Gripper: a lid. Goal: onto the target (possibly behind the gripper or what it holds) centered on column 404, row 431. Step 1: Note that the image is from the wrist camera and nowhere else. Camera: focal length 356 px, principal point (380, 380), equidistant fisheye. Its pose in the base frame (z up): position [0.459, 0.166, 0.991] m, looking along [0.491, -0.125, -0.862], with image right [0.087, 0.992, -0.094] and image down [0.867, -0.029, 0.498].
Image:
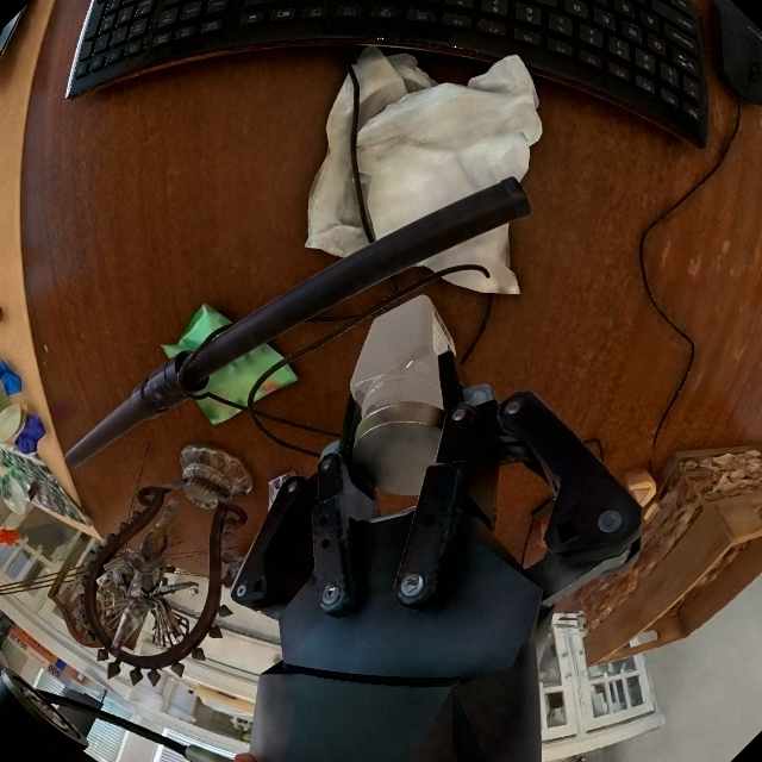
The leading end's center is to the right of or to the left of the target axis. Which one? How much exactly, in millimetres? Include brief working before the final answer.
Leading end at (410, 443), target at (404, 431)
Gap along the axis ≈ 3.9 mm
Pushed straight on, it lands at (410, 437)
Its miss has a component of 6.2 px to the right
Scale that way ≈ 2.43 px/mm
Offset = 6.2 / 2.43 = 2.6 mm
Answer: right, 2.6 mm

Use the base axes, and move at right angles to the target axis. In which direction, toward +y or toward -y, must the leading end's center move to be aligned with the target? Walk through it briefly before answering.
Move to the right ≈ -2.5 mm, along [0.09, 1.00, 0.00]
Move further from the camera ≈ -2.8 mm, along [1.00, -0.09, 0.00]
y: -2.5 × 1.0 + -2.8 × -0.09 = -2.2 mm
Answer: -y

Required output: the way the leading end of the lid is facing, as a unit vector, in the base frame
[-0.11, 0.03, -0.99]

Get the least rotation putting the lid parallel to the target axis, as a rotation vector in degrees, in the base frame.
[-2, -6, 0]

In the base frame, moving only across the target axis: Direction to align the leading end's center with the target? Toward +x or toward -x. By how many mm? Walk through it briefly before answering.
Move to the right ≈ -2.5 mm, along [0.09, 1.00, 0.00]
Move further from the camera ≈ -2.8 mm, along [1.00, -0.09, 0.00]
x: -2.5 × 0.09 + -2.8 × 1.0 = -3.0 mm
Answer: -x, 3.0 mm

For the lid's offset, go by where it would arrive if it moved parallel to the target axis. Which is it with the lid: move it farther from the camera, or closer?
Move it closer to the camera, 2.8 mm.

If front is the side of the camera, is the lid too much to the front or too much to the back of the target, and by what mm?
Too much to the back, 2.8 mm.

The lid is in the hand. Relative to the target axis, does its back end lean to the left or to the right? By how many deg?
left, 1 degree

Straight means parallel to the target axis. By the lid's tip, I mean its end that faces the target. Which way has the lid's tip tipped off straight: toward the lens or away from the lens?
Toward the lens, by 6°.
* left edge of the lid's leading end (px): (354, 439)
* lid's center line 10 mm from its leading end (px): (408, 462)
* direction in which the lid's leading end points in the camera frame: [0.11, -0.59, 0.80]
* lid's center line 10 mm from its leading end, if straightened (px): (409, 460)
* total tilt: 6 degrees
